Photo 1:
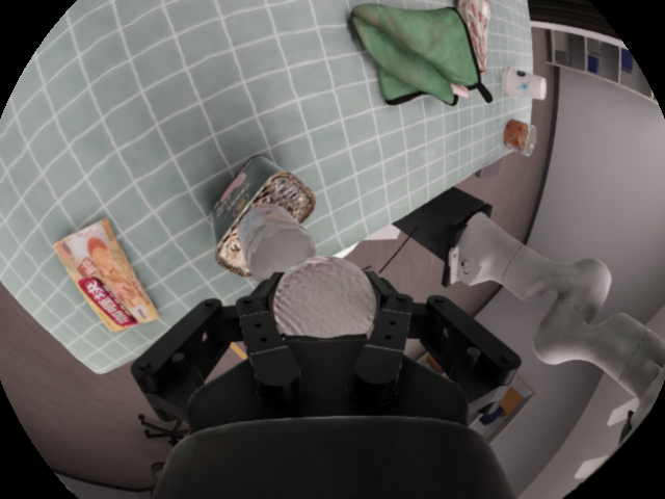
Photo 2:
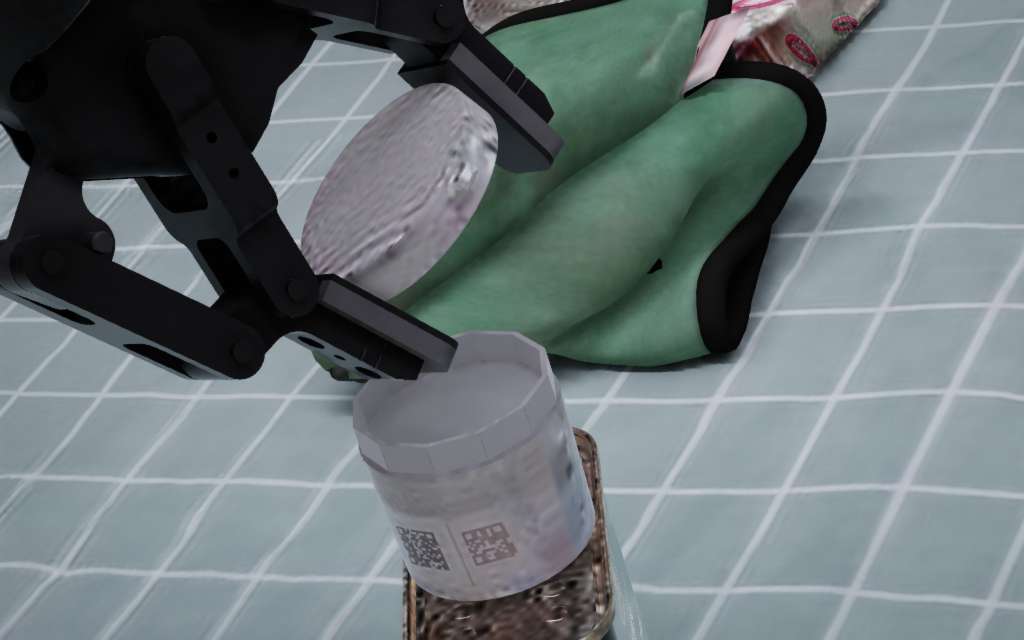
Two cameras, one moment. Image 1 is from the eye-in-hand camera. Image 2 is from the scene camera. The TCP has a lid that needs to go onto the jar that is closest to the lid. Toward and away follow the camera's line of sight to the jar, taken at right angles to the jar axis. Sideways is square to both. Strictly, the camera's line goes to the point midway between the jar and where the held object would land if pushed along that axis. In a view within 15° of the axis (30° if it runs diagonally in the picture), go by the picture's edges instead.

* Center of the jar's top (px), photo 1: (283, 260)
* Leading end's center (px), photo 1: (324, 301)
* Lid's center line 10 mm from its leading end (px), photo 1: (324, 310)
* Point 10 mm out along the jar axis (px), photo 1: (289, 268)
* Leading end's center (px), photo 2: (414, 206)
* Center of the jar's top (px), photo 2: (449, 387)
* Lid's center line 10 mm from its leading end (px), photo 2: (382, 182)
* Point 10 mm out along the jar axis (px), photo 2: (437, 352)
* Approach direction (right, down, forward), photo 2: [0.27, 0.83, 0.49]
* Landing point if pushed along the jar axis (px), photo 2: (469, 370)
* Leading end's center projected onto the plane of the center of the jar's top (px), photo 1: (293, 257)

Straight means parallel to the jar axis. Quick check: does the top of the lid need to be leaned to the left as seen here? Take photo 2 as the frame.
No.

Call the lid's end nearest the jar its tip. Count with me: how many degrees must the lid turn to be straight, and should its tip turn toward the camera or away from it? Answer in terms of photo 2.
4 degrees, toward the camera.

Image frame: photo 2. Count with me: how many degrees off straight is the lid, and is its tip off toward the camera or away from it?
4 degrees, away from the camera.

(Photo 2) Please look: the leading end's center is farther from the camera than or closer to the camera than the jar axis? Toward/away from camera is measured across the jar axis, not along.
Farther

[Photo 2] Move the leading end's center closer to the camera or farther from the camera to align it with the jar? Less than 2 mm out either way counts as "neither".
Closer

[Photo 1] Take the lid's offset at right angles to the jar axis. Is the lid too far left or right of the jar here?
right

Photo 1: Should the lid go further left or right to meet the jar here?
left

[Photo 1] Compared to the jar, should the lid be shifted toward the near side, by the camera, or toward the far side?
Toward the near side, 3 mm.

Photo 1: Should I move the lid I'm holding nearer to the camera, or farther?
I should move it nearer.
